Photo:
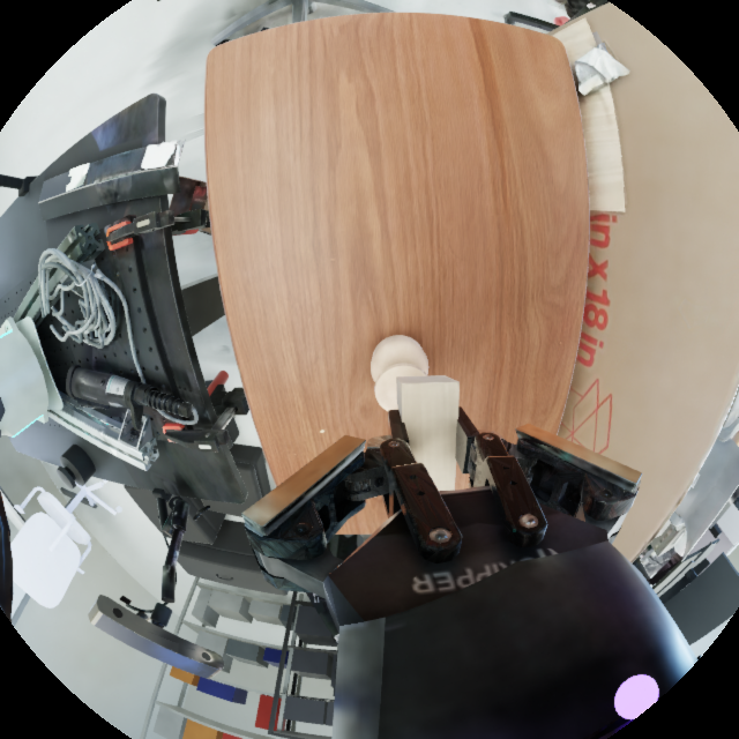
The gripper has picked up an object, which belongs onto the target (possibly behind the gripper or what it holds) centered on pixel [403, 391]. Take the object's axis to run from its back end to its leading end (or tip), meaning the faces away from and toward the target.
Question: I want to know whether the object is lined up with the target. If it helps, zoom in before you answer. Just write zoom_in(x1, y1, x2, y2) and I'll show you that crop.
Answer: zoom_in(330, 330, 520, 520)
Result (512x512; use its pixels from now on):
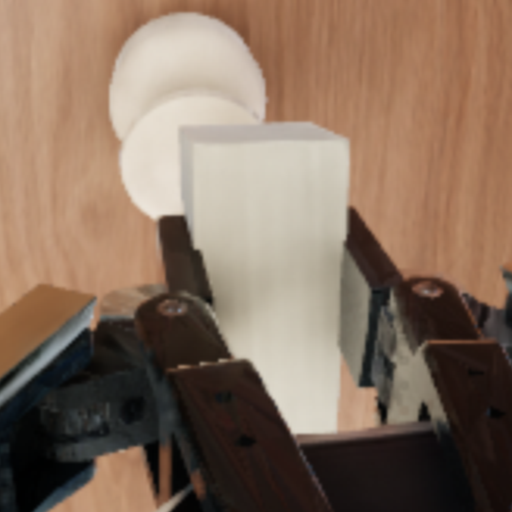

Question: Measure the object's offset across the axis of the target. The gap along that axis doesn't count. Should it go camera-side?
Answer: Yes.

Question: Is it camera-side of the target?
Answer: No.

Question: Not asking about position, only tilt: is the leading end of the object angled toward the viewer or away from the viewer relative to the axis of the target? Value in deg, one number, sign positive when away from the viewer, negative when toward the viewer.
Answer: +19

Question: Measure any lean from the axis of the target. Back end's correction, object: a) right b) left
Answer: b

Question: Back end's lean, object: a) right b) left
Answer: a

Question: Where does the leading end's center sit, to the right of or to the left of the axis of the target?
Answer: Right

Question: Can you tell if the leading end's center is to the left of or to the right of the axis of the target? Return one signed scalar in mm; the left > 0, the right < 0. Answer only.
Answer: -8
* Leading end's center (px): (246, 258)
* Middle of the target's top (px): (197, 166)
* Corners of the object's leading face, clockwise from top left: (178, 125), (311, 121), (305, 378), (181, 385)
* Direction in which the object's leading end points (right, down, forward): [0.01, -0.10, 0.99]
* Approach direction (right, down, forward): [0.03, -0.42, 0.91]
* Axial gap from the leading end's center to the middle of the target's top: 41 mm
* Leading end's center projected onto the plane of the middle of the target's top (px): (227, 169)
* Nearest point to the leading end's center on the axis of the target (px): (210, 255)
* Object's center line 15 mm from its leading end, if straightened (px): (254, 300)
